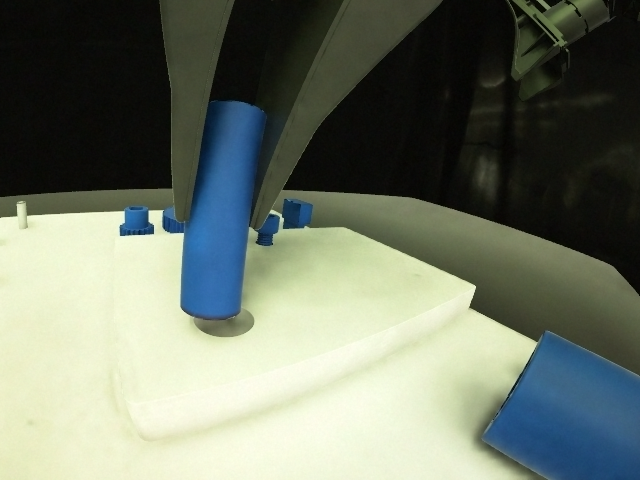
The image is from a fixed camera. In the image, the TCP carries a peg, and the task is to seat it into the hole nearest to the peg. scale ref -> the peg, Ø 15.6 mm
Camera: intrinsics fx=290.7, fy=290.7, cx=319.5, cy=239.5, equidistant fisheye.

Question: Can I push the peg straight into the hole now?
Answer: No. Swing the peg's tail end 2.7° to the left and 9.6° nearer to the camera, pivoting on its lower end. Shift the peg 3.7 mm to the right and 6.0 mm further from the camera. Then push it straight in.
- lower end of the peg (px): (210, 308)
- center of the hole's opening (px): (224, 318)
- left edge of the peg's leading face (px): (180, 305)
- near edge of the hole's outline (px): (224, 336)
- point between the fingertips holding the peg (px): (213, 212)
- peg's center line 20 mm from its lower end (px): (216, 229)
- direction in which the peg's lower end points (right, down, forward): [-0.15, 0.98, 0.11]
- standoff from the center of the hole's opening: 6.9 mm
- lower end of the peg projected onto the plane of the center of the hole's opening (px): (210, 330)
